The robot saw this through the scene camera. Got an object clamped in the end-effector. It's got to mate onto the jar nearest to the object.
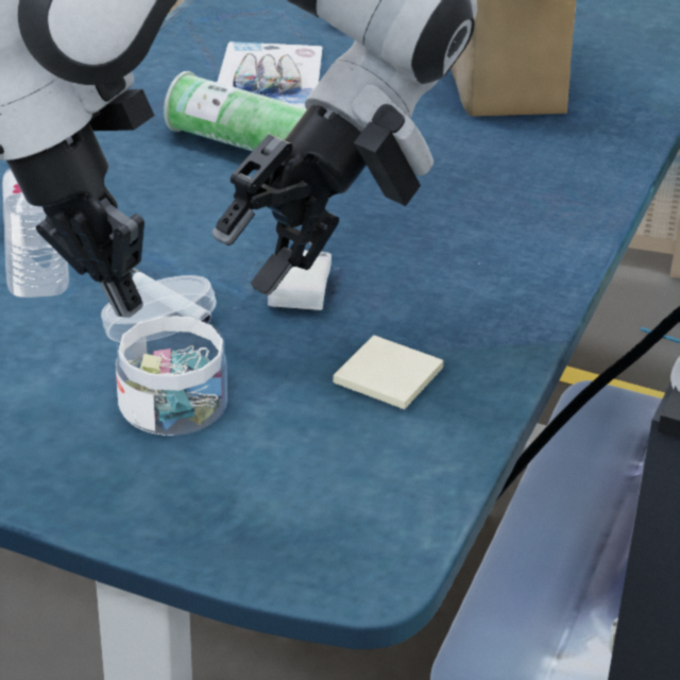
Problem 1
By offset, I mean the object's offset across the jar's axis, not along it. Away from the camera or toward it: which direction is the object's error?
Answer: Away from the camera.
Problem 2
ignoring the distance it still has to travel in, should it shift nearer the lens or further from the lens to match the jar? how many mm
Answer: nearer the lens, 9.4 mm
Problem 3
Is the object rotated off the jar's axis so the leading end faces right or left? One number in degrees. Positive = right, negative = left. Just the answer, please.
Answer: 14
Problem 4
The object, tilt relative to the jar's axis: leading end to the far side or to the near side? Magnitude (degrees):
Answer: 15 degrees to the near side
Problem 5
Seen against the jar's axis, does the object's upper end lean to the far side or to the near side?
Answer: far side
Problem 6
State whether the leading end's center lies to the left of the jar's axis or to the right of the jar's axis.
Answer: left
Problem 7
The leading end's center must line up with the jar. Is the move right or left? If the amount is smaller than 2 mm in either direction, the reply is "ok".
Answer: right
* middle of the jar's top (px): (170, 345)
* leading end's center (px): (161, 317)
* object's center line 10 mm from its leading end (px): (158, 307)
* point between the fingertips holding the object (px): (127, 305)
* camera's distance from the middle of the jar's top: 148.2 cm
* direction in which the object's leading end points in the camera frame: [0.25, 0.90, 0.37]
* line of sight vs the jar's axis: 54 degrees
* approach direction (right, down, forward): [-0.02, 0.81, 0.58]
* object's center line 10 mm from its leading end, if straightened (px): (161, 308)
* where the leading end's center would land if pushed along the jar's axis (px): (162, 339)
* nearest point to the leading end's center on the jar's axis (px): (169, 323)
